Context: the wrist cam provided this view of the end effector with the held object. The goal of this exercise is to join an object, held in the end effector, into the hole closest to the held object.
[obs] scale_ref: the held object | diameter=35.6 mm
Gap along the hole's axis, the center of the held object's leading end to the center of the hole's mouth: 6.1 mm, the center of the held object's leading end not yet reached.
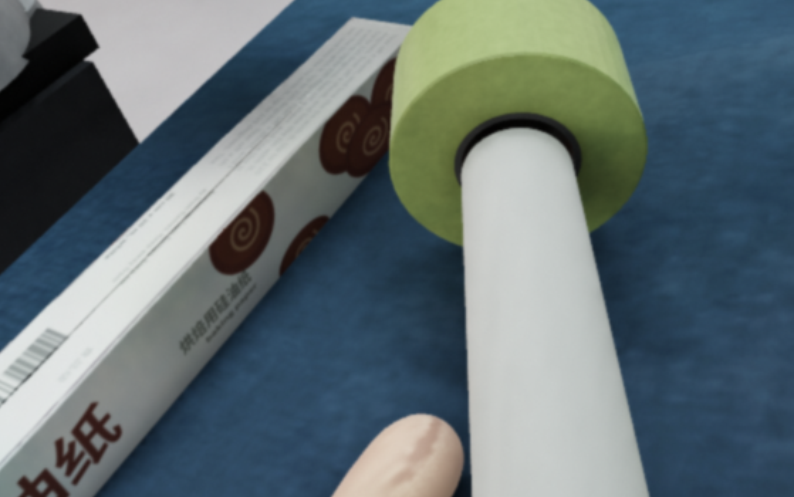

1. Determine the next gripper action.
Swing the object's back end 5.6 degrees away from the camera, pivoting on its leading end. Shift the object 1 mm right. Then slide it straight in.
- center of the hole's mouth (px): [517, 164]
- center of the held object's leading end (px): [517, 175]
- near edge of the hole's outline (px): [512, 119]
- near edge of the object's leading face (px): [511, 128]
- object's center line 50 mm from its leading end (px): [530, 280]
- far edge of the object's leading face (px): [522, 219]
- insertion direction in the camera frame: [-0.01, -0.68, 0.74]
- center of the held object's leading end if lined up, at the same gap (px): [519, 176]
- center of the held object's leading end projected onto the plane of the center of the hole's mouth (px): [515, 163]
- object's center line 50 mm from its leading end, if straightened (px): [530, 293]
